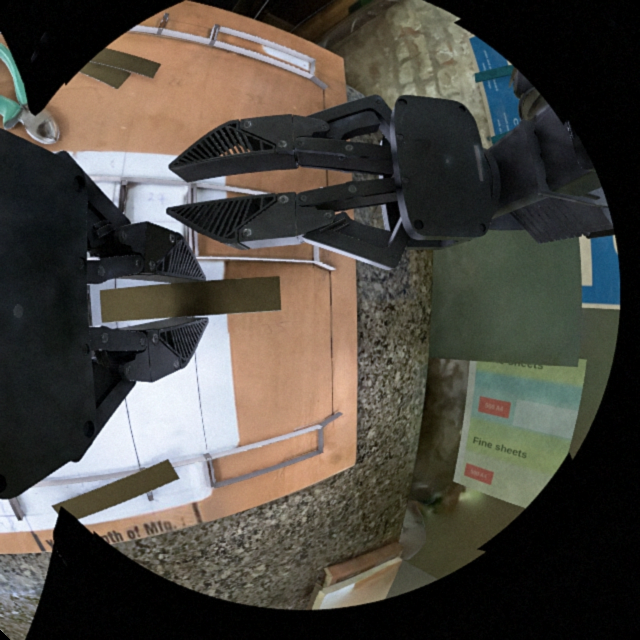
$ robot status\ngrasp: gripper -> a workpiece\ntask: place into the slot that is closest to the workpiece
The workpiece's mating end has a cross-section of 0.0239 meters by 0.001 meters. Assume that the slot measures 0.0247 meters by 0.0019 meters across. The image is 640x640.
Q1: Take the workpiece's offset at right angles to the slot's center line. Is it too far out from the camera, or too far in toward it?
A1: Too far out from the camera, 6.0 mm.
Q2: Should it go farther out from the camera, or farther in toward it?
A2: Farther in toward the camera, 6.0 mm.
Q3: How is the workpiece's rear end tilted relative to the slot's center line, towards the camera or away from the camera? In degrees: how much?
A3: Towards, 1 degree
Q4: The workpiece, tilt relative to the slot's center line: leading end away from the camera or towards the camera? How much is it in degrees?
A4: Away, 1 degree
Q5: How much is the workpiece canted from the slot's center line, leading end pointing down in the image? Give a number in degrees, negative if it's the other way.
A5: 0
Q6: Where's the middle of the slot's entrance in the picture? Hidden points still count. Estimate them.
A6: (89, 310)
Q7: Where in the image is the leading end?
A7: (100, 306)
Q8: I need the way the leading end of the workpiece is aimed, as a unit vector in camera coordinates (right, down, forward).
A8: [-0.98, 0.07, -0.21]
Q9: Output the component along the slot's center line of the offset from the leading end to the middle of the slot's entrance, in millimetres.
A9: 7.0 mm
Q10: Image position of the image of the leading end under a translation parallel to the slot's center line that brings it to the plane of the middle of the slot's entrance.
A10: (92, 307)
